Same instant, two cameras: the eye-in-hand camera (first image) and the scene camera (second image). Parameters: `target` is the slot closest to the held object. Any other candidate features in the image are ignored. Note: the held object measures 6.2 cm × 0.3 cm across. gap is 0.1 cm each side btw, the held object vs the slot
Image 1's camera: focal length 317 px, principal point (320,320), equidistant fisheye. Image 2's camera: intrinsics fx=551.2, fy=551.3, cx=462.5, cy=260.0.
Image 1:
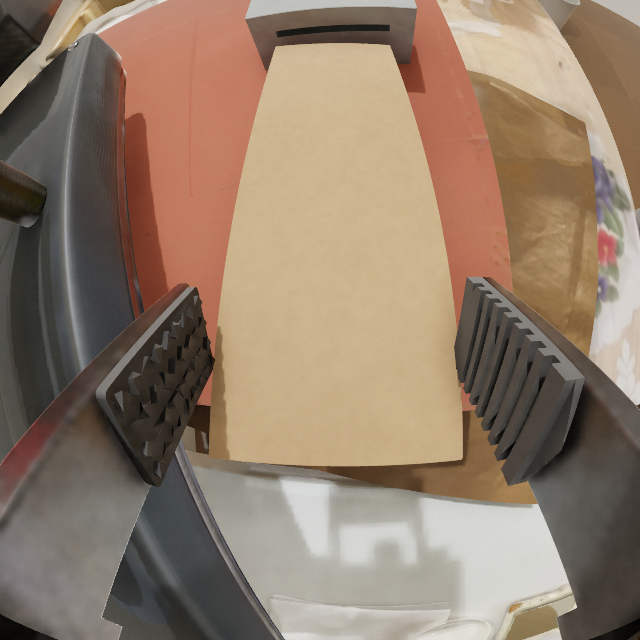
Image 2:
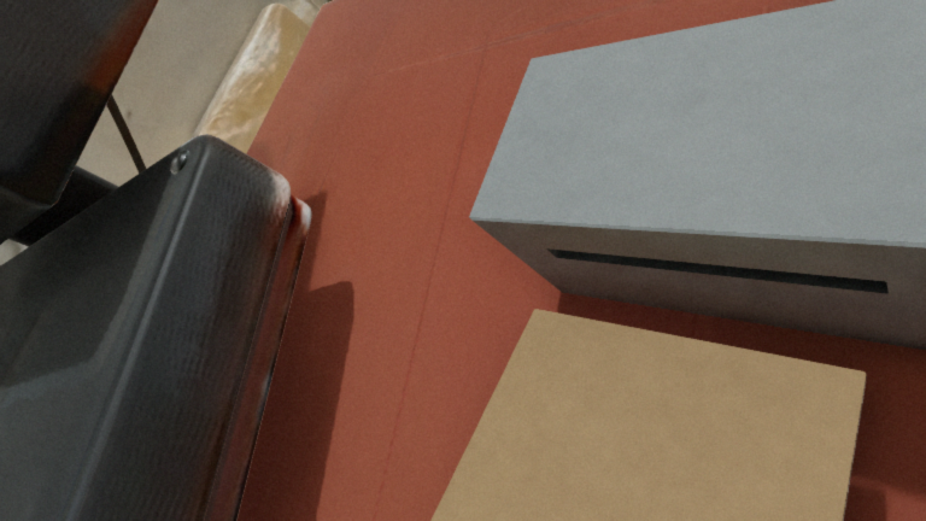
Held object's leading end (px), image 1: (332,45)
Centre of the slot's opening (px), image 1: (332,28)
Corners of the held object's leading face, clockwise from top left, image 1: (275,46), (389,45), (389,49), (276,50)
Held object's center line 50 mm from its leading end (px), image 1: (334,87)
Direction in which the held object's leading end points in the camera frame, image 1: [0.02, -0.96, 0.30]
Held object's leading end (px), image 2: (672,338)
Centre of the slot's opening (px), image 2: (685,267)
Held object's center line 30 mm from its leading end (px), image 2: (621,484)
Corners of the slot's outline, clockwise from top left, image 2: (546,248), (886,281), (888,293), (556,257)
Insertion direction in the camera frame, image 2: [0.35, -0.90, 0.25]
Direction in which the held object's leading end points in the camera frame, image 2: [0.46, -0.78, 0.43]
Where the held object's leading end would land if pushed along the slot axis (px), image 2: (690,272)
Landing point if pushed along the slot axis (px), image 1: (332,32)
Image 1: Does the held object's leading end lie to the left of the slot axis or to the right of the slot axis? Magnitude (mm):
Right, 0.2 mm
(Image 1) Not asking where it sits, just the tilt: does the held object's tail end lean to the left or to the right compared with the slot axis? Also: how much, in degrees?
Right, 1 degree
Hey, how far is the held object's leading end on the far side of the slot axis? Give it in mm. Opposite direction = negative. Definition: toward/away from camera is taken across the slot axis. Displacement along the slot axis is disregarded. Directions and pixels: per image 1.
2.8
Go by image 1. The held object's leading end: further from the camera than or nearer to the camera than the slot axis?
Further
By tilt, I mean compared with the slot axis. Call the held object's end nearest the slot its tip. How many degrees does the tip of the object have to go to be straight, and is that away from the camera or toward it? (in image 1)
14°, toward the camera
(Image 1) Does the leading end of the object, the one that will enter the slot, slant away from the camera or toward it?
away
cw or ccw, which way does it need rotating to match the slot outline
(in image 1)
ccw
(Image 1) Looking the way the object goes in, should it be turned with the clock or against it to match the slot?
Against it
